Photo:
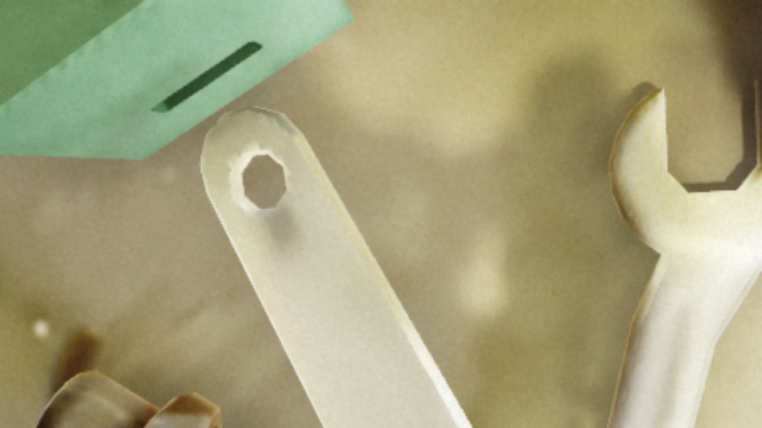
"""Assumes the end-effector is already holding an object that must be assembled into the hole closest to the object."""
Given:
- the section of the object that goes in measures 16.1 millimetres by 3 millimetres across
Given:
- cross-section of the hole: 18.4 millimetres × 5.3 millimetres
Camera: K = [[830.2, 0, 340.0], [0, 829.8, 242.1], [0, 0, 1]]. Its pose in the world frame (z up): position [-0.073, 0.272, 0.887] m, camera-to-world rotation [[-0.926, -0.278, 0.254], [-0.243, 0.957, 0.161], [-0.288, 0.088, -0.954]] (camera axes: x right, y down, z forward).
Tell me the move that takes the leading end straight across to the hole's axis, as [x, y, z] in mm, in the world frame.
[2.9, 2.9, -11.3]

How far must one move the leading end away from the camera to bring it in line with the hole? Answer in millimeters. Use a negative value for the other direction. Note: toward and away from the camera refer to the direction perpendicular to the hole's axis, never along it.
12

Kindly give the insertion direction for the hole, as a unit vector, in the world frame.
[0.71, -0.71, 0.00]

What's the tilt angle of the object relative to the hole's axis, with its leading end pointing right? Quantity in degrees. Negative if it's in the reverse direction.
1

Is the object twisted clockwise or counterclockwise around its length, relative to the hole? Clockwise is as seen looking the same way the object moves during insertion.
Counterclockwise

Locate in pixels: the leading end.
(227, 114)

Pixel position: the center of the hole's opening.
(206, 78)

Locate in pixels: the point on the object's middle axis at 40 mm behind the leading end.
(376, 392)

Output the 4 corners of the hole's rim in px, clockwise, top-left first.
(148, 110), (251, 40), (265, 46), (165, 113)

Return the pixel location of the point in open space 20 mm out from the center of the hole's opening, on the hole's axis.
(273, 199)

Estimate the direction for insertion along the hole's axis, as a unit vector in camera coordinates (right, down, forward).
[-0.48, -0.87, 0.07]

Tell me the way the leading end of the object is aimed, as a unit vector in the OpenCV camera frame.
[-0.47, -0.88, 0.07]

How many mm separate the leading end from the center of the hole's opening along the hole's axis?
9 mm

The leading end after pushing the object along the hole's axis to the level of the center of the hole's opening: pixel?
(193, 52)
